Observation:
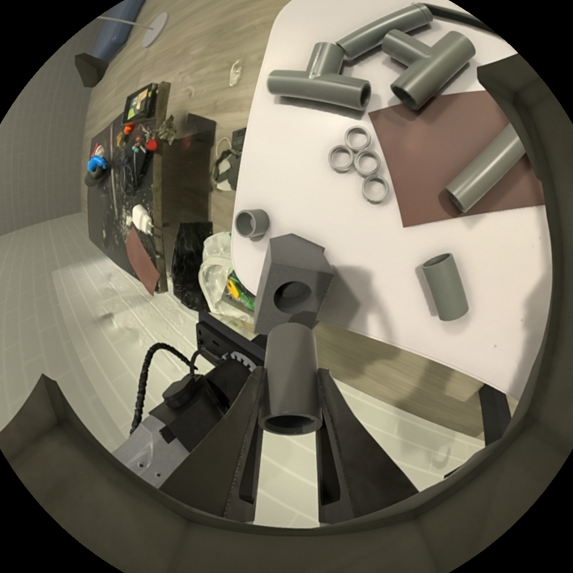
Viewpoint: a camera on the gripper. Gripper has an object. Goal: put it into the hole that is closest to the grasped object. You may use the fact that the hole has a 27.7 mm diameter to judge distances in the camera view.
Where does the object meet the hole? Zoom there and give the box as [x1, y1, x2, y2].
[190, 260, 390, 460]
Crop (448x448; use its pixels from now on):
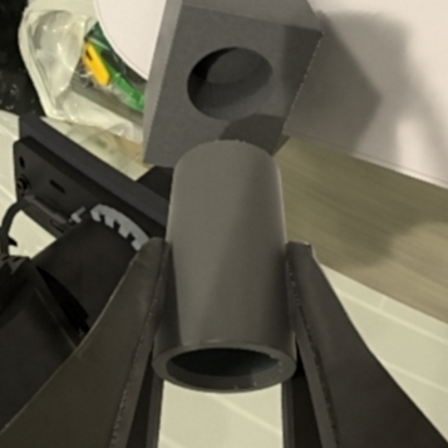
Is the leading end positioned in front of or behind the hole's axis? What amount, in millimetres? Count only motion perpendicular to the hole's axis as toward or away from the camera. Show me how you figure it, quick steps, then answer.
Leading end at (226, 178), hole at (231, 85)
Gap along the axis ≈ 40.9 mm
Pushed straight in, it lands at (212, 83)
Its miss has a component of 5.7 px toward the viewer
Scale that way ≈ 2.64 px/mm
Offset = 5.7 / 2.64 = 2.2 mm
Final answer: 2.2 mm in front
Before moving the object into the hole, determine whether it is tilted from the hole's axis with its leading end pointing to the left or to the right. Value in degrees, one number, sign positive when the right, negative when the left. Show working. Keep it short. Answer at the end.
Leading end at (226, 178)
50 mm back along its center line: (224, 370)
If it were straight, that would be at (257, 368)
The difference has a component of 32.4 px to the left
At about 5.55 px/mm, that's 32.4 / 5.55 = 5.8 mm
Its back end leans asin(5.8 / 50) = 7° that way, so its leading end points to the right
Final answer: 7
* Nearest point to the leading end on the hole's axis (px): (250, 180)
